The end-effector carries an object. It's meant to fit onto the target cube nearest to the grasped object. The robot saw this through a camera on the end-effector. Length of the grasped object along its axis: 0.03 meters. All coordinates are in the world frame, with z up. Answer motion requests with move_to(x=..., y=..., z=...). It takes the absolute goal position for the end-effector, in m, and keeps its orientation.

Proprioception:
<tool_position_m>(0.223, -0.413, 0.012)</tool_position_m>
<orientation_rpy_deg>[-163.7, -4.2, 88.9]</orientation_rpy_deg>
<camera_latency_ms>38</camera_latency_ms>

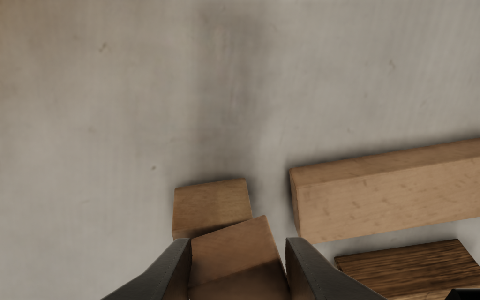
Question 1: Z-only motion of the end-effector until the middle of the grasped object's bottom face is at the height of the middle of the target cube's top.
move_to(x=0.223, y=-0.413, z=0.008)
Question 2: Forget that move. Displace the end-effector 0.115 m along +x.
move_to(x=0.338, y=-0.413, z=0.012)
